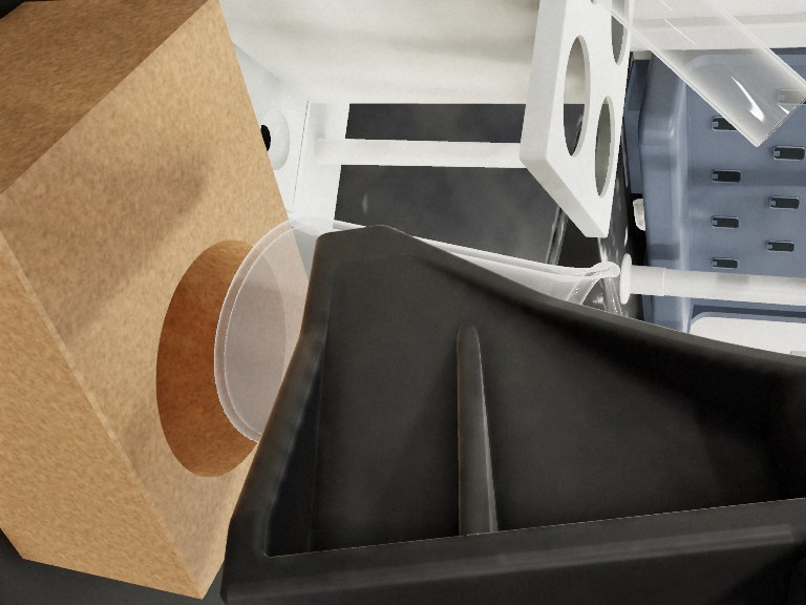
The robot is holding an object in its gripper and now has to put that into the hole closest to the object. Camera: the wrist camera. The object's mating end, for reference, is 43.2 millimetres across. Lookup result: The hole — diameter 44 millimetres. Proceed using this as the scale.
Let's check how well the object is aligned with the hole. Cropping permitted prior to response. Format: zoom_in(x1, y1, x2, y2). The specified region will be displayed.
zoom_in(0, 100, 470, 570)
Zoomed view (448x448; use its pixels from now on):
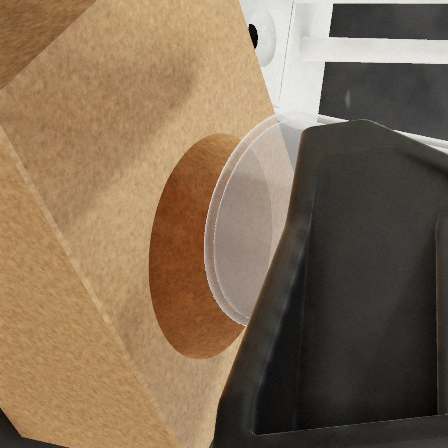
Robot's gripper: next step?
Swing the object's rear end 8 deg up in the image and 4 deg farther from the camera, pivoting on its leading end. Shift the object 7.0 mm down in the image and 5.0 mm closer to the camera. Then guide it straight in.
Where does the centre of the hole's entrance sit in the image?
x=217, y=246
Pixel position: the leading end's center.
x=266, y=215
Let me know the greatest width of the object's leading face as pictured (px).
210
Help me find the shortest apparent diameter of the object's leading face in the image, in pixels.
114
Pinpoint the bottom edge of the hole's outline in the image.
x=203, y=359
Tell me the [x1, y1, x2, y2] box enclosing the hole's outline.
[148, 133, 272, 358]
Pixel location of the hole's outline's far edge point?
x=270, y=249
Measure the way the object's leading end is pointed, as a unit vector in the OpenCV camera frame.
[-0.88, -0.21, 0.43]
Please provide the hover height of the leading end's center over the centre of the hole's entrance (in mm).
7.1
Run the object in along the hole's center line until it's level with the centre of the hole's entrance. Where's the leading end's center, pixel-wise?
x=234, y=212
